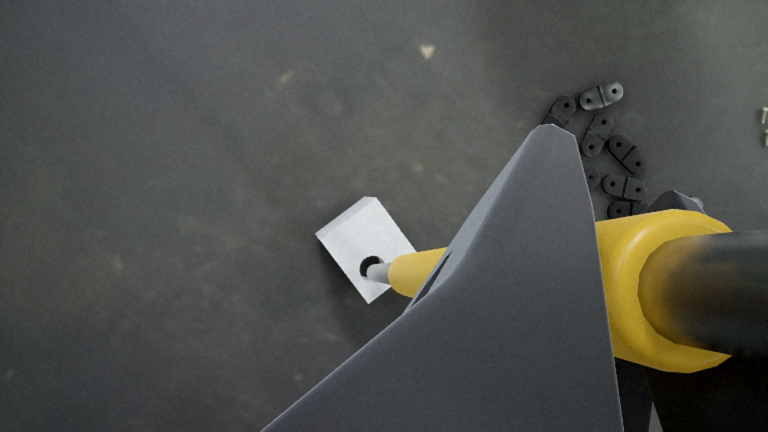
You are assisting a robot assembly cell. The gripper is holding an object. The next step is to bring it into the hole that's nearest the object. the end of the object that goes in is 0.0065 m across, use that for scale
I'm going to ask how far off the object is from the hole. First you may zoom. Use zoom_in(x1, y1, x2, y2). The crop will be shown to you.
zoom_in(320, 230, 420, 330)
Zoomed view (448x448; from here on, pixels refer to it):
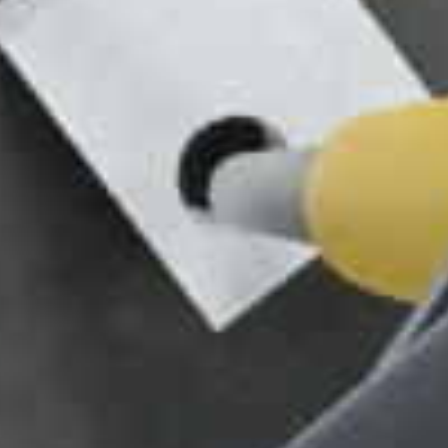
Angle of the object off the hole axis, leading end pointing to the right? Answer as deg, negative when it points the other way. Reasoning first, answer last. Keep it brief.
Leading end at (246, 192)
50 mm back along its center line: (309, 195)
If it were straight, that would be at (342, 279)
The difference has a component of 32.8 px to the left
At about 14.39 px/mm, that's 32.8 / 14.39 = 2.3 mm
Its back end leans asin(2.3 / 50) = 3° that way, so its leading end points to the right
Answer: 3
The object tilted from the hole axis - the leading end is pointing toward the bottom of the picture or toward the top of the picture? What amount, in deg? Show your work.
Leading end at (246, 192)
50 mm back along its center line: (309, 195)
If it were straight, that would be at (342, 279)
The difference has a component of 84.1 px toward the top of the picture
At about 14.5 px/mm, that's 84.1 / 14.5 = 5.8 mm
Its back end leans asin(5.8 / 50) = 7° that way, so its leading end points toward the bottom of the picture
Answer: down, 7 deg
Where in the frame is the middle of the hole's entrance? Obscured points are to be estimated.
(237, 175)
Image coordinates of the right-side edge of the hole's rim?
(297, 174)
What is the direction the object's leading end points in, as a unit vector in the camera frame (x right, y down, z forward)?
[-0.10, 0.08, 0.99]
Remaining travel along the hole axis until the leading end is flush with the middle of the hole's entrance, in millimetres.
Can't tell exactly from nearly end-on: probably 0 to 27 mm. A side view would settle it.
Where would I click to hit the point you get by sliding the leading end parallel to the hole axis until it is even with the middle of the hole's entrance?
(234, 180)
